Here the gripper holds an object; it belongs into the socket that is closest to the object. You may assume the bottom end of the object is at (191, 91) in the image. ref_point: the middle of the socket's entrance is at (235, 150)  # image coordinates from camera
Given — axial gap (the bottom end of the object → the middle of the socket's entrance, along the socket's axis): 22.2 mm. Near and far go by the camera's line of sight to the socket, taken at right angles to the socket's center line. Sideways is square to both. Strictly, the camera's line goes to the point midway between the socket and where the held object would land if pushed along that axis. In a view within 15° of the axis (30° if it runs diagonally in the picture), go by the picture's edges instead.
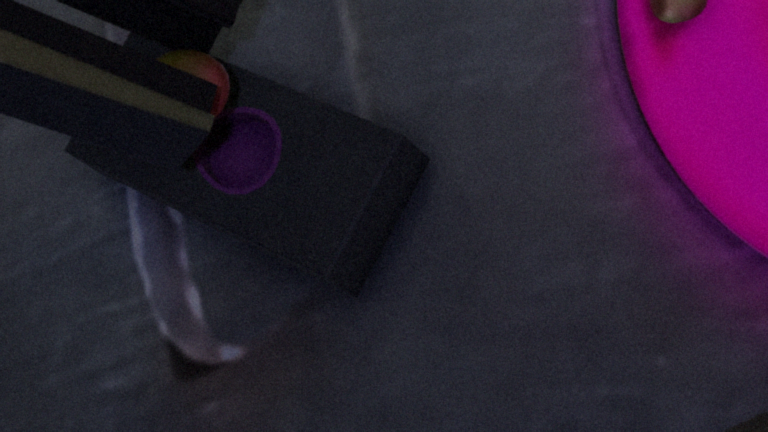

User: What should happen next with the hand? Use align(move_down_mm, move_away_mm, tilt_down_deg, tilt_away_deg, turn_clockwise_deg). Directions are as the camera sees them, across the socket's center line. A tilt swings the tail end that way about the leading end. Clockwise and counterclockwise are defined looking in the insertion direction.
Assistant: align(4.7, -3.2, 5, 8, 0)

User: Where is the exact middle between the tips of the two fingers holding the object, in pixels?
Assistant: (202, 70)

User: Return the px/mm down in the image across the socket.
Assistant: 4.2

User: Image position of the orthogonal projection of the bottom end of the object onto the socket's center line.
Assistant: (187, 114)

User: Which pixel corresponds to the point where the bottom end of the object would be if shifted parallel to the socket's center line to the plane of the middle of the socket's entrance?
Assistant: (238, 127)
